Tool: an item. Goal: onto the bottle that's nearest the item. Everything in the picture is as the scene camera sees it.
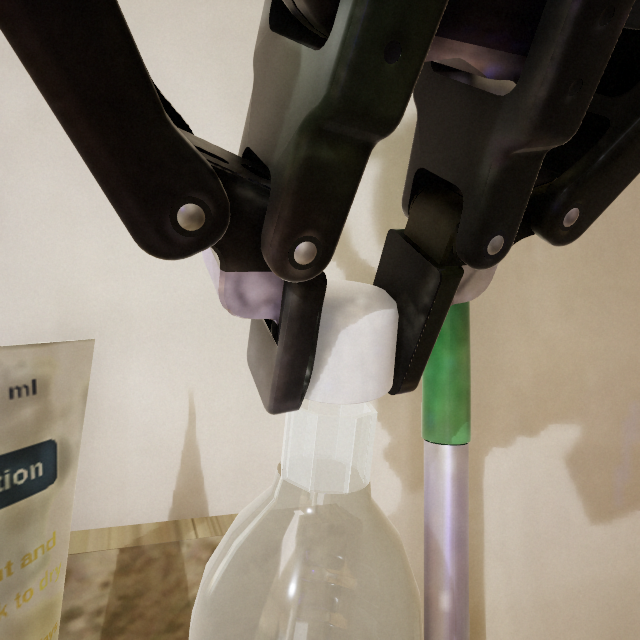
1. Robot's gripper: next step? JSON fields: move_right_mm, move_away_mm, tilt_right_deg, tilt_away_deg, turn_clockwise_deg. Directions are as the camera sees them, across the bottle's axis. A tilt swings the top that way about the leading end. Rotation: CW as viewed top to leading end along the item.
{"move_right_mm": -0.1, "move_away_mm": -0.7, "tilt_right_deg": 2, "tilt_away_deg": 13, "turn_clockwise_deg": 0}
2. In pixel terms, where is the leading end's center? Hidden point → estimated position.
(334, 377)
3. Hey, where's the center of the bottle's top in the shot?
(331, 403)
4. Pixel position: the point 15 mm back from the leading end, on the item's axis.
(338, 321)
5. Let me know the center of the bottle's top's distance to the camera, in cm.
11.5 cm
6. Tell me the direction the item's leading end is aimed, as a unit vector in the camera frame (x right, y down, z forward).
[-0.05, 0.95, 0.31]
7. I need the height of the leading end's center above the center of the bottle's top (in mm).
6.5
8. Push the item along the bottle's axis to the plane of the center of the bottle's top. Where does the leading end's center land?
(332, 403)
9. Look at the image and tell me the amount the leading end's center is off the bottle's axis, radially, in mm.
0.7
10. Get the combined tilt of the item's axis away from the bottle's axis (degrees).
14
